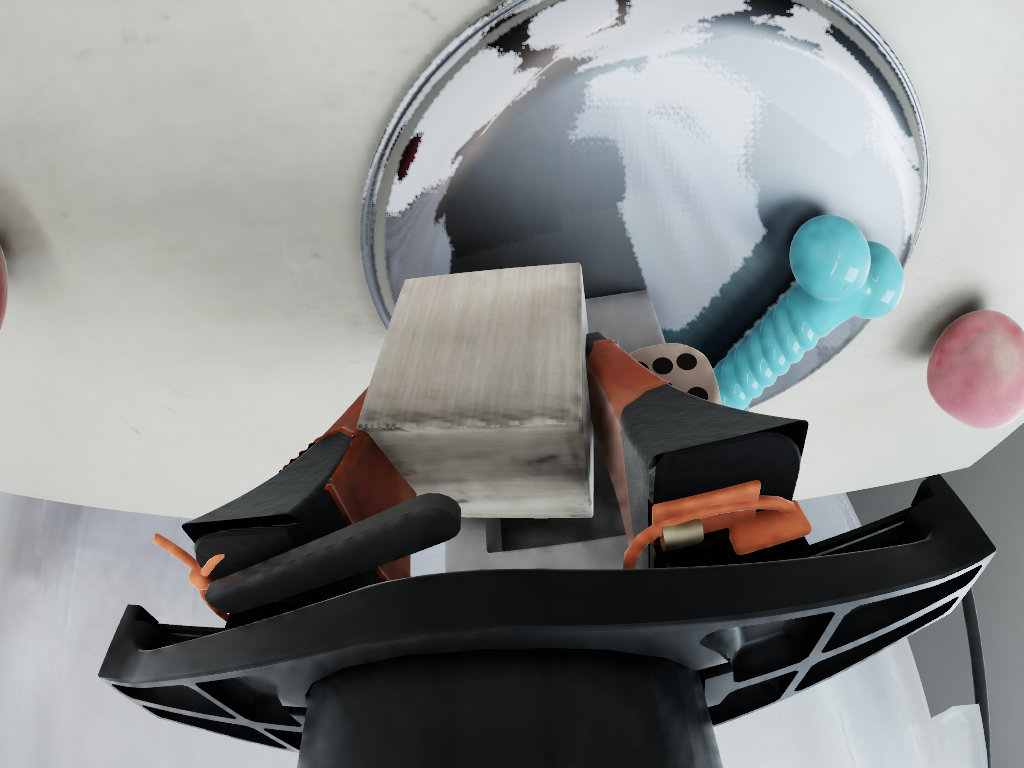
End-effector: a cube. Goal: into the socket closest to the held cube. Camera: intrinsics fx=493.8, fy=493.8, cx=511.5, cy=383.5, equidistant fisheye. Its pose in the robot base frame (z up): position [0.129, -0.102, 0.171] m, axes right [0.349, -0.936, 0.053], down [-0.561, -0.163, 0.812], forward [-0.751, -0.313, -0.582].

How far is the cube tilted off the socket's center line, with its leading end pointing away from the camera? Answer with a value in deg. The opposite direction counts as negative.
-3

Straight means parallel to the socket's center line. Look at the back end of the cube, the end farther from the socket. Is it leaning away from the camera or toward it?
Away
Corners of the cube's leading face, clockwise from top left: [451, 384], [592, 377], [593, 518], [426, 516]

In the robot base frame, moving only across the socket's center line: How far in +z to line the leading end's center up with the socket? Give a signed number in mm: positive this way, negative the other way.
5.8
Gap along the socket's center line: 4.3 mm

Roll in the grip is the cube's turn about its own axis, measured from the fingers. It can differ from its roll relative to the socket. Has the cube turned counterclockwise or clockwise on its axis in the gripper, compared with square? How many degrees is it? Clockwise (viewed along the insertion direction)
Clockwise, 11 deg
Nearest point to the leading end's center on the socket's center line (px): [564, 454]
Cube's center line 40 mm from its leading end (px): [483, 358]

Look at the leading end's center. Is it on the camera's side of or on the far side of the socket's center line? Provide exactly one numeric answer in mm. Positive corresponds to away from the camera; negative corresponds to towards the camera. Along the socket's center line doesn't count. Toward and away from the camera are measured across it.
8.3

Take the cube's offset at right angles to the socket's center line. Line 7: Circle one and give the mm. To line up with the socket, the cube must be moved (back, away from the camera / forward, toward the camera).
Forward, toward the camera, 8.3 mm
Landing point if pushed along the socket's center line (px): [516, 450]

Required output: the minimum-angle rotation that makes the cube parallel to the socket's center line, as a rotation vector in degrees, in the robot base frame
[2, -3, 0]

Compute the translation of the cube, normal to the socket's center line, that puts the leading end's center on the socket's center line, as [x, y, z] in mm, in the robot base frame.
[7.6, -12.7, 5.8]
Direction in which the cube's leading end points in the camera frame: [0.18, 0.61, 0.77]
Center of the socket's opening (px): [565, 461]
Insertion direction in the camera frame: [0.18, 0.57, 0.80]

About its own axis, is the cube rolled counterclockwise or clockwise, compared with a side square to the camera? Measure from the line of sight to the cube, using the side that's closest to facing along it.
Clockwise
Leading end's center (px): [513, 444]

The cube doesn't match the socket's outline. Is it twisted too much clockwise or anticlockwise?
clockwise

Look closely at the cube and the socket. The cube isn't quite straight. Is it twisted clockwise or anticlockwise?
clockwise
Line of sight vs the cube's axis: 33 deg
